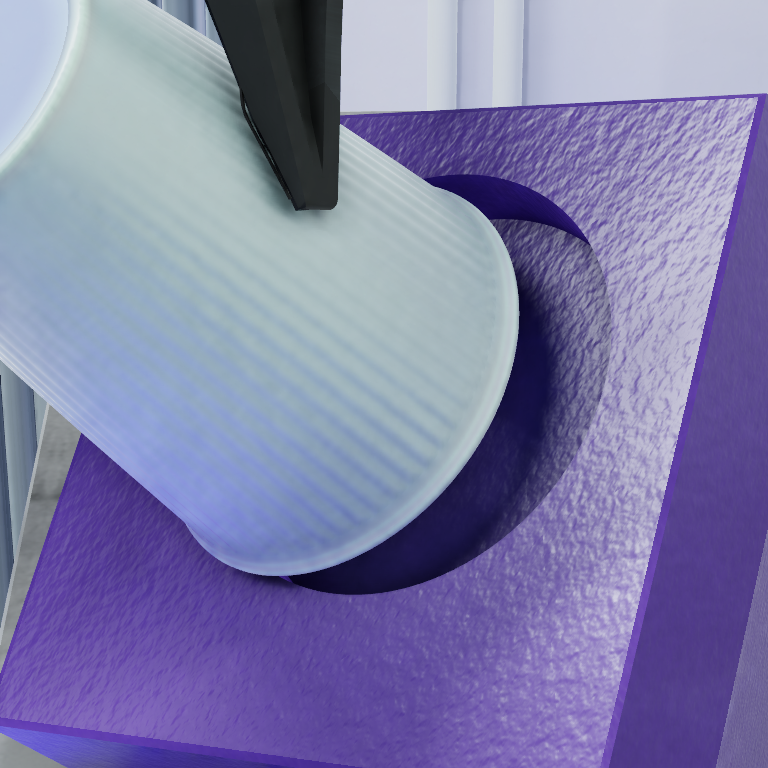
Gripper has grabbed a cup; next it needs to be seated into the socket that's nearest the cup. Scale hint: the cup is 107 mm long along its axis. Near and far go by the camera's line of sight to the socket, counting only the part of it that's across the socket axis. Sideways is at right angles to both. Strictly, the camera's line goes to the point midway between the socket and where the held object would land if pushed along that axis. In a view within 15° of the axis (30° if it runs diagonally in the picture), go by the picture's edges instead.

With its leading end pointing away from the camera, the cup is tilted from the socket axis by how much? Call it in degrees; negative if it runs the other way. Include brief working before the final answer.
If it were straight, the cup would be seen about 42° from end-on
It's seen about 48° from end-on
Its rear end leans 48 - 42 = 6° away from the camera, so its leading end points towards the camera
Answer: -6

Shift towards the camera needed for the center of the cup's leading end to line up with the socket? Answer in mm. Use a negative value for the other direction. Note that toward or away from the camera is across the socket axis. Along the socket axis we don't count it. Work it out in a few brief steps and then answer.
Leading end at (340, 377), socket at (400, 376)
Gap along the axis ≈ 6.1 mm
Pushed straight in, it lands at (355, 391)
Its miss has a component of 24.0 px away from the camera
Scale that way ≈ 3.86 px/mm
Offset = 24.0 / 3.86 = 6.2 mm
Answer: 6.2
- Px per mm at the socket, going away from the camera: 3.9
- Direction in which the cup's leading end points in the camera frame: [0.58, 0.45, 0.68]
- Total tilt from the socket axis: 7 degrees
